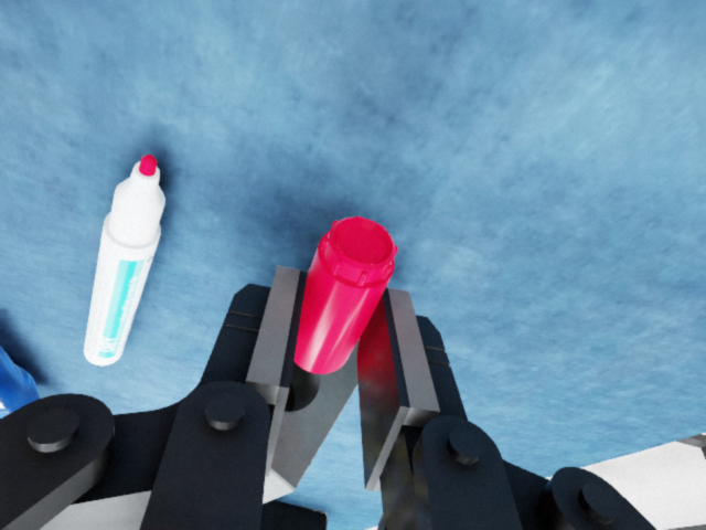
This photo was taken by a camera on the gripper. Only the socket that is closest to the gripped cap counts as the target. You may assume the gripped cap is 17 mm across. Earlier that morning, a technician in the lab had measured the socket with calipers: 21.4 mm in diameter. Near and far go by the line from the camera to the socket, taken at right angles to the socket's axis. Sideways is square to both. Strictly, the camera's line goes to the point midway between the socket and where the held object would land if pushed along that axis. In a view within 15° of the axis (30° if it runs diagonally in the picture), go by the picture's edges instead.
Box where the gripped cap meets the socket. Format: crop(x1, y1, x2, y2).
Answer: crop(180, 100, 550, 470)
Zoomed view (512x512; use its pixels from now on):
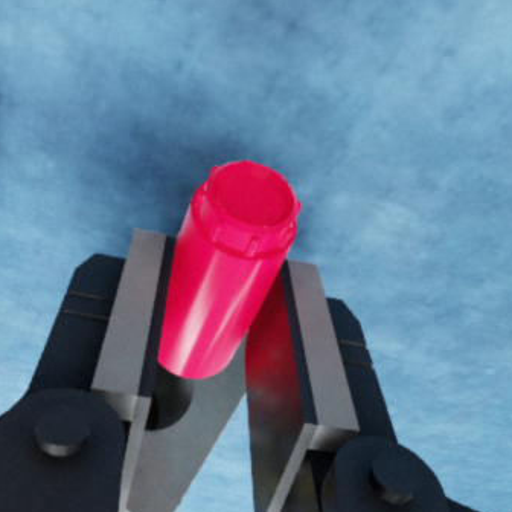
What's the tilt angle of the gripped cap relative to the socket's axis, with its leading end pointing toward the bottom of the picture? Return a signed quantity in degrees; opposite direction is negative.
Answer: 12.3
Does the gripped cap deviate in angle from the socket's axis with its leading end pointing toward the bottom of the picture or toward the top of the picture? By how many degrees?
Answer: 12.3° down
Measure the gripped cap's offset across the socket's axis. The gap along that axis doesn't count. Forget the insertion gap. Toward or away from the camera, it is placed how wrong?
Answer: Too far away from the camera
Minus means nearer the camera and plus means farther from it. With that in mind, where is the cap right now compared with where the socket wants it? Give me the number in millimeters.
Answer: +1.8 mm
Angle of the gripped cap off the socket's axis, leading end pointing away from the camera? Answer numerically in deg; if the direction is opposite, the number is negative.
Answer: 7.8
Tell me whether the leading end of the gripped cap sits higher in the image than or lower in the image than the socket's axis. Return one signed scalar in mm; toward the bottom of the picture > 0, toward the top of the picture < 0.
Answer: -0.2
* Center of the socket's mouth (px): (148, 379)
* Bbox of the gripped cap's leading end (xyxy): [148, 300, 234, 380]
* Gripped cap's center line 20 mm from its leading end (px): (215, 283)
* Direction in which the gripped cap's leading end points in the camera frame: [-0.26, 0.60, 0.76]
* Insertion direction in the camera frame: [-0.49, 0.52, 0.70]
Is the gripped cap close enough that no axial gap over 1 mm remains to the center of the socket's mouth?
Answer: No
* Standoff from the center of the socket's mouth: 19.3 mm
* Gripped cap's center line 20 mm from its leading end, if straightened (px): (243, 293)
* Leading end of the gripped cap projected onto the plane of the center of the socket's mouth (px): (153, 373)
